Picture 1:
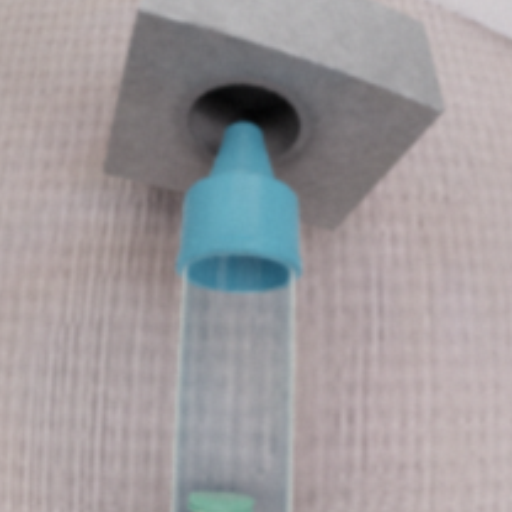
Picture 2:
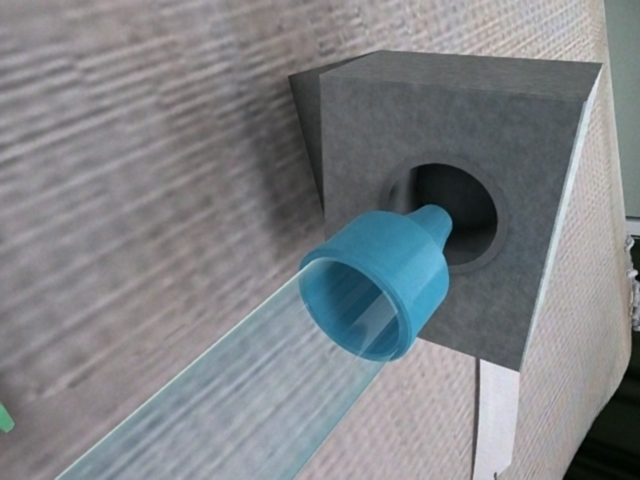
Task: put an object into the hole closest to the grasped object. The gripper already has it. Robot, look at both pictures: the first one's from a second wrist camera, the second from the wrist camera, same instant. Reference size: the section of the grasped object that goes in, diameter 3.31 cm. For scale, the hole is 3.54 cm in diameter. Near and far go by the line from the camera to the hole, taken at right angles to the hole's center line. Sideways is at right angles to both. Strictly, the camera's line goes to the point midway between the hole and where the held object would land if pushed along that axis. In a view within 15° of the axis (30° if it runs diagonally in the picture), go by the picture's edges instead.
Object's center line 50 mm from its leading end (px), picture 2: (344, 314)
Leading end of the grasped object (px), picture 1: (243, 130)
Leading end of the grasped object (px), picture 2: (436, 219)
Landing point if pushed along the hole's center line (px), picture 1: (244, 127)
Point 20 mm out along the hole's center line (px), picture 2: (416, 246)
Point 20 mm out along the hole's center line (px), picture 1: (238, 175)
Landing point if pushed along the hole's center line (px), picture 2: (438, 217)
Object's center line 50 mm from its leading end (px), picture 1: (238, 282)
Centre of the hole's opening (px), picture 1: (243, 126)

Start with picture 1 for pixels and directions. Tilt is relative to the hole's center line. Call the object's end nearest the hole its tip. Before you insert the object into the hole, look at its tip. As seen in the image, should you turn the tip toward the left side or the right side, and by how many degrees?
The right side, 3 degrees

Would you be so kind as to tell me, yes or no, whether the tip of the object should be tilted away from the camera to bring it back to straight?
Yes

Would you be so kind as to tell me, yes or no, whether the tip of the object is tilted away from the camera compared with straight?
No
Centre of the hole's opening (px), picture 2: (439, 216)

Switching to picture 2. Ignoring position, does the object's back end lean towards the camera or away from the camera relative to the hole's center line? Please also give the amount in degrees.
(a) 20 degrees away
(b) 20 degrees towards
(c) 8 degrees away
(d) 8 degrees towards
c

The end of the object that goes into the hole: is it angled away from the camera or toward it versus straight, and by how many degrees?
Toward the camera, 8°
